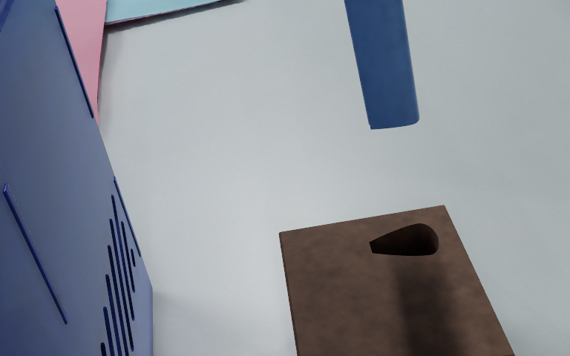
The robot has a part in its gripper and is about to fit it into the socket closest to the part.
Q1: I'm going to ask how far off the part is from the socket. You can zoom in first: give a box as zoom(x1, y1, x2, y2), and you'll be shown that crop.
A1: zoom(230, 0, 560, 330)
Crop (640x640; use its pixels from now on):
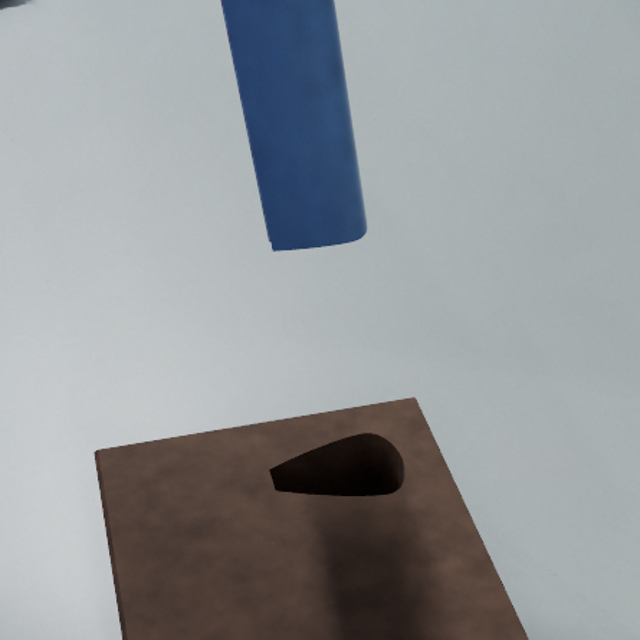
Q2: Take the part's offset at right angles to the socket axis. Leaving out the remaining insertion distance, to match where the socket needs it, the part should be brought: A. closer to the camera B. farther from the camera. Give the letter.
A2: A
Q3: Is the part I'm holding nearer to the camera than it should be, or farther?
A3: It's farther than it should be.
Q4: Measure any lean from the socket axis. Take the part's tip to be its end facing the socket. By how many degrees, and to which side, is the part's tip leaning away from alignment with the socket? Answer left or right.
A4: 6 degrees, right
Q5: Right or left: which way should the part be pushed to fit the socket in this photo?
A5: It should be pushed to the right.
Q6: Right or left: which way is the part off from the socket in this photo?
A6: It's off to the left.
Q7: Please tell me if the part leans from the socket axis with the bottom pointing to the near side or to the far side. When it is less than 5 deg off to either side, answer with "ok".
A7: ok
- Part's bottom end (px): [318, 233]
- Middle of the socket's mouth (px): [337, 469]
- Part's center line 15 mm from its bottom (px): [301, 134]
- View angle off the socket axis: 48 deg
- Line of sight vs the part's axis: 57 deg
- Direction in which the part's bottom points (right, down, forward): [0.23, 0.78, 0.59]
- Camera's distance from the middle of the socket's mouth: 18.9 cm
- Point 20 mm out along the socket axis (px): [333, 352]
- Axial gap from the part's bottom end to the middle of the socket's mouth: 29.8 mm
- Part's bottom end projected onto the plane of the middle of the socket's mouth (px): [325, 409]
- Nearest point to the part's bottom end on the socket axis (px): [331, 289]
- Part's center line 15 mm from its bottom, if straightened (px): [314, 131]
